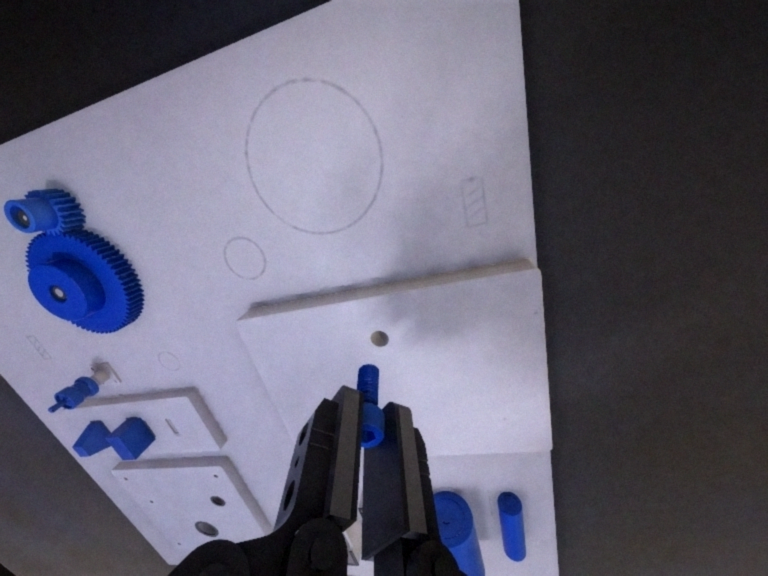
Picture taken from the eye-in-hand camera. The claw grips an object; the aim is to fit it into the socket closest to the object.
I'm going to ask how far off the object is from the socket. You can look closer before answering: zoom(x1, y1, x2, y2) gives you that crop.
zoom(270, 310, 450, 490)
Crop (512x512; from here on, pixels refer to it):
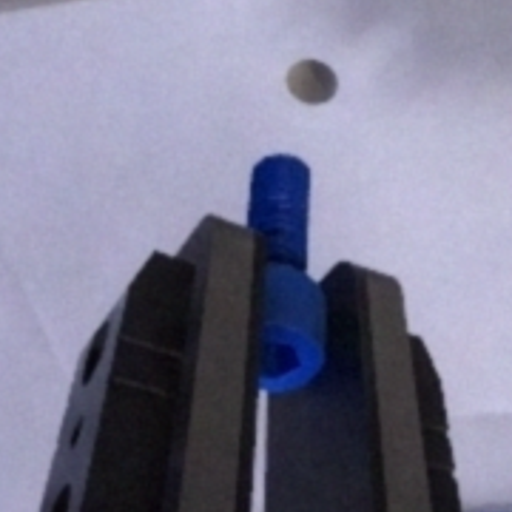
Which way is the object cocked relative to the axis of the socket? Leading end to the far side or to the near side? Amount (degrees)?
near side, 5.4°
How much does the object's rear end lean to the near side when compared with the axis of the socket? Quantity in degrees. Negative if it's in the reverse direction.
-5.4
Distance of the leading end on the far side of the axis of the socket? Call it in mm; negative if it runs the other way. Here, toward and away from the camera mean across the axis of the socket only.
-3
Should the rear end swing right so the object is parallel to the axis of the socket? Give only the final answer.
no
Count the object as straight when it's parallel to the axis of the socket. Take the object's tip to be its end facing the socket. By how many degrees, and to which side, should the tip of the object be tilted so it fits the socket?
9.3° to the right
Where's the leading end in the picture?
(281, 171)
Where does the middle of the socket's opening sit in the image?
(311, 82)
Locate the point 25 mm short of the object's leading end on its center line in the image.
(268, 333)
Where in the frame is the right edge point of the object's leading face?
(310, 177)
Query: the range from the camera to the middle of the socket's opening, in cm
14.7 cm
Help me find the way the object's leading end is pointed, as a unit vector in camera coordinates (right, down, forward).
[0.02, -0.52, 0.86]
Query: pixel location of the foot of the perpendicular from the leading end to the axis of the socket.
(280, 187)
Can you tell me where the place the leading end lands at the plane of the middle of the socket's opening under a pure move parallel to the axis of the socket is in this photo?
(312, 69)
